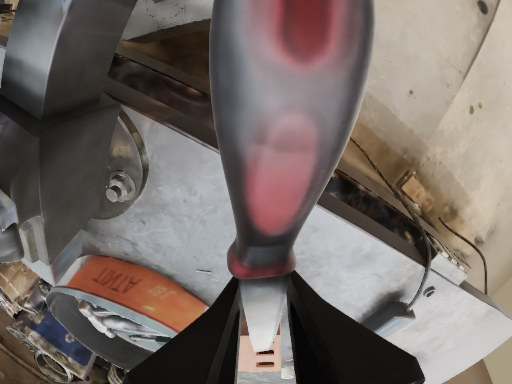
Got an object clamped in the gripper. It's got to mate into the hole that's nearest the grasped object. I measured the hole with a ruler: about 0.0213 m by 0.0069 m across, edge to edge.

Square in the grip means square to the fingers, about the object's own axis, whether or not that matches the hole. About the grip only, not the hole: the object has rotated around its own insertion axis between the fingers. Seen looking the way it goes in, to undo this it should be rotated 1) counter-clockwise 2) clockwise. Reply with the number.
2
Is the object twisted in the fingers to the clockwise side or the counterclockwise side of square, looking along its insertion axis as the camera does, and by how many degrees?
the counterclockwise side, 8 degrees
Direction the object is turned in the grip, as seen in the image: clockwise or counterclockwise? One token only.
counterclockwise
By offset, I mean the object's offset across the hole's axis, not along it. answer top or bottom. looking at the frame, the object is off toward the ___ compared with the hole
top
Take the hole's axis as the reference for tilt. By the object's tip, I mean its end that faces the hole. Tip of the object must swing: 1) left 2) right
2
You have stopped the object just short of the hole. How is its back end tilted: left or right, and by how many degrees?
Right, 7°
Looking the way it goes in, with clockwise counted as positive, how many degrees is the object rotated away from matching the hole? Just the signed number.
-9
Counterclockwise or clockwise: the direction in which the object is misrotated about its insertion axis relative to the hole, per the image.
counterclockwise
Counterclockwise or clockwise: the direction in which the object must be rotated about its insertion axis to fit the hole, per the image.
clockwise
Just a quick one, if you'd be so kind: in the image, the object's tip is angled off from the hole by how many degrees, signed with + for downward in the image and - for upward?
+13°
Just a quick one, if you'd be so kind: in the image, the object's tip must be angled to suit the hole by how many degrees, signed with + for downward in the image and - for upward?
-13°
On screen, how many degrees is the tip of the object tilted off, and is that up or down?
13°, down
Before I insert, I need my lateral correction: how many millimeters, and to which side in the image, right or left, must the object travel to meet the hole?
2.6 mm, right
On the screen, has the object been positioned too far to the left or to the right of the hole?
It has been positioned too far to the left.
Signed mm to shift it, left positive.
-2.6 mm
